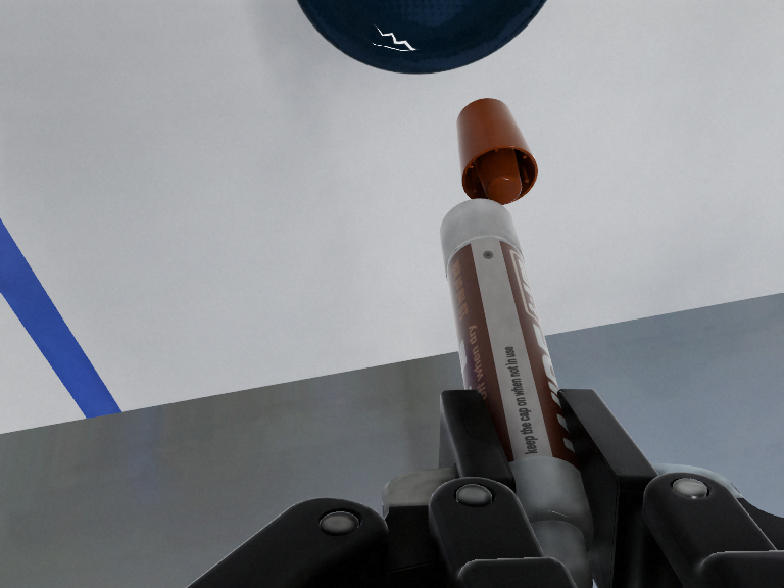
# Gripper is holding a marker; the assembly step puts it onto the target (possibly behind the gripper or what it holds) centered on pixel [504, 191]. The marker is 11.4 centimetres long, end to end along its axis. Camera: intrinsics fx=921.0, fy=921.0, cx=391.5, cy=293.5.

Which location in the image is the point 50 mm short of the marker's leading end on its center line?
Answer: (506, 369)
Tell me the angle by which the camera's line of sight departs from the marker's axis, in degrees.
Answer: 34°
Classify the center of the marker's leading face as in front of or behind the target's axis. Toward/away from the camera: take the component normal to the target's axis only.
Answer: Behind
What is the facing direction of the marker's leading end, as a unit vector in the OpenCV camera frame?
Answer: [-0.04, -0.60, 0.80]
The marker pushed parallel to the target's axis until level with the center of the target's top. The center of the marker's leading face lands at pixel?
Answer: (472, 213)
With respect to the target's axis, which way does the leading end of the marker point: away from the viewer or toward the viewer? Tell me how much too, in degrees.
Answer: Away, 10°
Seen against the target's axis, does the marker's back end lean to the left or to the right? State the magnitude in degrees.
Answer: Left, 1°
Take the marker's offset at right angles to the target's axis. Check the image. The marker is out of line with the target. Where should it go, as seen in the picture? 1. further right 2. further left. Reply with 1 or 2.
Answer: 1
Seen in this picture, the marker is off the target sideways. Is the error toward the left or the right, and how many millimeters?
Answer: Toward the left, 8.6 mm
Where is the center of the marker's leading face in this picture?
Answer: (476, 230)
